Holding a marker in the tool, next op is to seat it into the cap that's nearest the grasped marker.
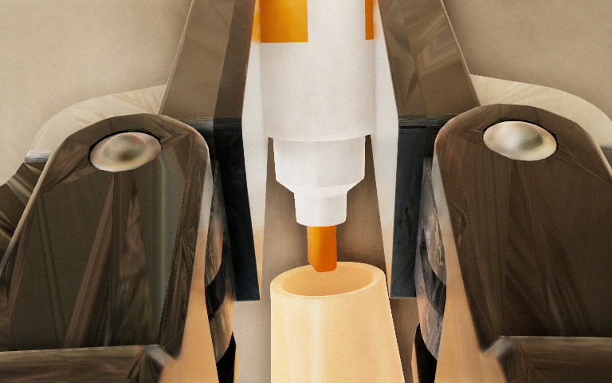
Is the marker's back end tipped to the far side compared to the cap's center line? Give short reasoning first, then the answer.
If it were straight, the marker would be seen about 73° from end-on
It's seen about 70° from end-on
Its back end leans 73 - 70 = 3° to the near side, so its leading end points to the far side
So: no

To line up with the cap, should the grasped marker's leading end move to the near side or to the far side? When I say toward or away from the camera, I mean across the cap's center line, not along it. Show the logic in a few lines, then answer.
Leading end at (322, 267), cap at (327, 278)
Gap along the axis ≈ 0.7 mm
Pushed straight in, it lands at (322, 272)
Its miss has a component of 6.5 px to the far side
Scale that way ≈ 2.16 px/mm
Offset = 6.5 / 2.16 = 3.0 mm
So: near side
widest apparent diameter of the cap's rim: 94 px
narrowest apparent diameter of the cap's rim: 29 px
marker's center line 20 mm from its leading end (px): (318, 125)
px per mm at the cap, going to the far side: 2.2
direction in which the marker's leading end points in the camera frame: [0.03, 0.97, 0.23]
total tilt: 5°
